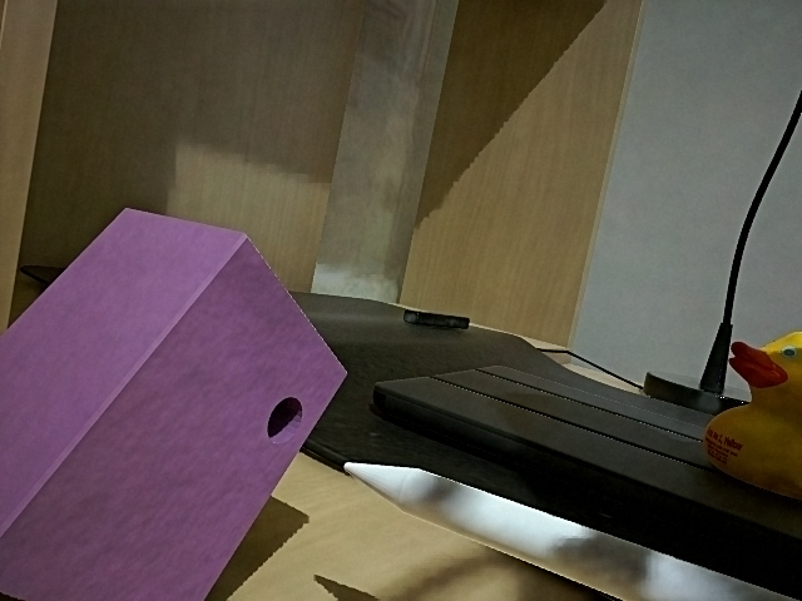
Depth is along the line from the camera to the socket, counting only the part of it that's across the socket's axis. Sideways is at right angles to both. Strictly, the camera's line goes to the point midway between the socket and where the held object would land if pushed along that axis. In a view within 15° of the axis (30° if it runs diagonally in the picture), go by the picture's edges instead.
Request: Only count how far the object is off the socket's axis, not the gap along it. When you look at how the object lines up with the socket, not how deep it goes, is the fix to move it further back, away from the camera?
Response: No

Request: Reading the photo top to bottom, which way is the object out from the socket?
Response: Toward the bottom

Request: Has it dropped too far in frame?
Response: Yes

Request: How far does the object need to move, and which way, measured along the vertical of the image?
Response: 4 mm toward the top

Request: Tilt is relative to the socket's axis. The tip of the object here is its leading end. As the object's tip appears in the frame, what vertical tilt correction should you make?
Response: Tip tilted up

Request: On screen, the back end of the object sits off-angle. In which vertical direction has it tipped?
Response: Up

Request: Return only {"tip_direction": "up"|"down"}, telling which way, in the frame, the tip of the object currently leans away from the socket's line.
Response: {"tip_direction": "down"}
